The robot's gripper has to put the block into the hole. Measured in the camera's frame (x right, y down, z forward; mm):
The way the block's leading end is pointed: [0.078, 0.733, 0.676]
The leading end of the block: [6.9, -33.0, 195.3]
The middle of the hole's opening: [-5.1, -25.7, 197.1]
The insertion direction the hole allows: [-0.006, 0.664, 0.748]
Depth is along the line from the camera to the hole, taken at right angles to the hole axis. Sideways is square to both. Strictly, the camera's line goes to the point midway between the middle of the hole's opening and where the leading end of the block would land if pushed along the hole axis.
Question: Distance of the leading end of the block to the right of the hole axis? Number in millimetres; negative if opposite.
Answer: 11.9
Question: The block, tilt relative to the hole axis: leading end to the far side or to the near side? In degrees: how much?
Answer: Near side, 6°
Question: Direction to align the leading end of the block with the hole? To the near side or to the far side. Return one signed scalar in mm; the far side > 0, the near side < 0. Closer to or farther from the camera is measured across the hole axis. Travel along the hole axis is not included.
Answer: -4.5
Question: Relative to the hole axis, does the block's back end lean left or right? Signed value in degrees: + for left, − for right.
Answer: 5
